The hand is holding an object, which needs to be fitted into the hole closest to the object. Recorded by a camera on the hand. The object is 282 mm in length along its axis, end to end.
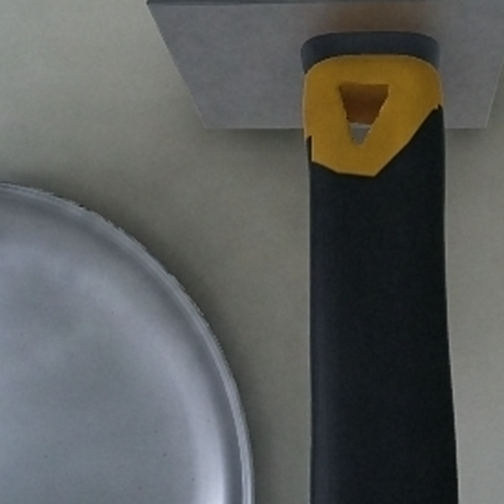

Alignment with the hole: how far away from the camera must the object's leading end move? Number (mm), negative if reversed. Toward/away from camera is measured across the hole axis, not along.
0.2
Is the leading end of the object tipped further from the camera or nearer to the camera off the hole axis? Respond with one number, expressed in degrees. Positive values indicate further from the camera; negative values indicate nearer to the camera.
-6
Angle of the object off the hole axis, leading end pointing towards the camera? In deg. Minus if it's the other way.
6
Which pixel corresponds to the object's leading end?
(370, 68)
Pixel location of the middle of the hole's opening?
(370, 61)
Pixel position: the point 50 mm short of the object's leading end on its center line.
(372, 259)
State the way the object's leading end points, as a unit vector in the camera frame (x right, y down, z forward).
[0.03, -0.90, 0.44]
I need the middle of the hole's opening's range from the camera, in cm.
17.0 cm
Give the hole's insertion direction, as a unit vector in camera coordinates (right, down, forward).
[0.05, -0.85, 0.52]
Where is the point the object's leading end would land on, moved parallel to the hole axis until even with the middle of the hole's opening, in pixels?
(370, 61)
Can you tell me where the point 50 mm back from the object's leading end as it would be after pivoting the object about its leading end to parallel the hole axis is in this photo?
(369, 252)
